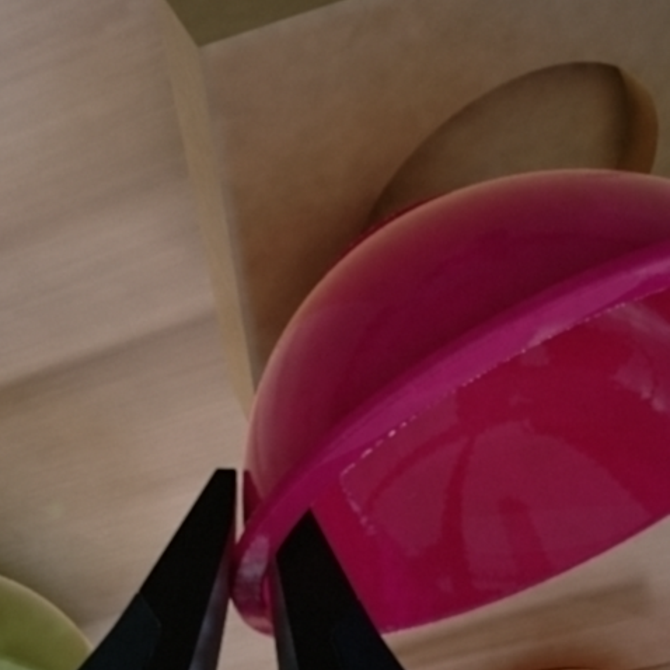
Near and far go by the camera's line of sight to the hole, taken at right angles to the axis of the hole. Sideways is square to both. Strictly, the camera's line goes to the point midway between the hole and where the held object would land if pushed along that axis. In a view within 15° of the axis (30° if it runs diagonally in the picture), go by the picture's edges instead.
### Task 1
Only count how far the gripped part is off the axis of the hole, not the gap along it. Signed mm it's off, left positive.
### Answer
21.1 mm
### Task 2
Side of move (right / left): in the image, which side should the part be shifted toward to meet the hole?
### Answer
Right
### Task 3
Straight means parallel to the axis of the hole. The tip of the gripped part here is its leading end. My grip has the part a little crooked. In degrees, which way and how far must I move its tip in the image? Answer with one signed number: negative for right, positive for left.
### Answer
3°
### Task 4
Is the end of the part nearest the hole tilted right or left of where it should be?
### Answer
right
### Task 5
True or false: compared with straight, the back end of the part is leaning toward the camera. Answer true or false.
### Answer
false
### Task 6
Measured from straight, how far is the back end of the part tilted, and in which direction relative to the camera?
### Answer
3°, away from the camera
